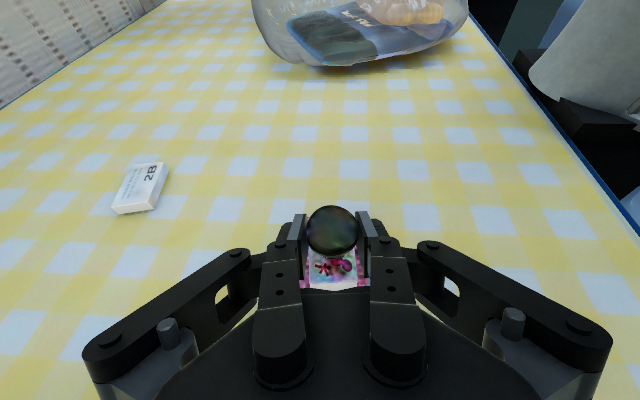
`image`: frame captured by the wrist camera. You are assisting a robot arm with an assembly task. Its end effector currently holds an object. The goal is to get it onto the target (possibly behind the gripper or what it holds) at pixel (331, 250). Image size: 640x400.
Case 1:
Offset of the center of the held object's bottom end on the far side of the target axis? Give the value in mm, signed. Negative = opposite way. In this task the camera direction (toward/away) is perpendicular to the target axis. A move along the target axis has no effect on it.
1.9
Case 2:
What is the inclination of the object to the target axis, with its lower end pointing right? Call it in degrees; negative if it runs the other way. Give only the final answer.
-0.1
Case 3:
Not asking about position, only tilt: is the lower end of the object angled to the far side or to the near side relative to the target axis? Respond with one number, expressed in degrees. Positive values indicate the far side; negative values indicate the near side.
10.7
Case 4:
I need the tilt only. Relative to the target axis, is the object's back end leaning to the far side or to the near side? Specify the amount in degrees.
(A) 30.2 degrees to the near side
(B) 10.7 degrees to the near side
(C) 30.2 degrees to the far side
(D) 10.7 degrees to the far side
B
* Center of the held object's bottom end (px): [331, 244]
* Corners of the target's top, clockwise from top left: [308, 225], [351, 222], [358, 280], [308, 283]
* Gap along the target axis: 5.4 mm
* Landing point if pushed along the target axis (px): [331, 248]
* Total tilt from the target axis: 10.7 degrees
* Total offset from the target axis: 1.9 mm
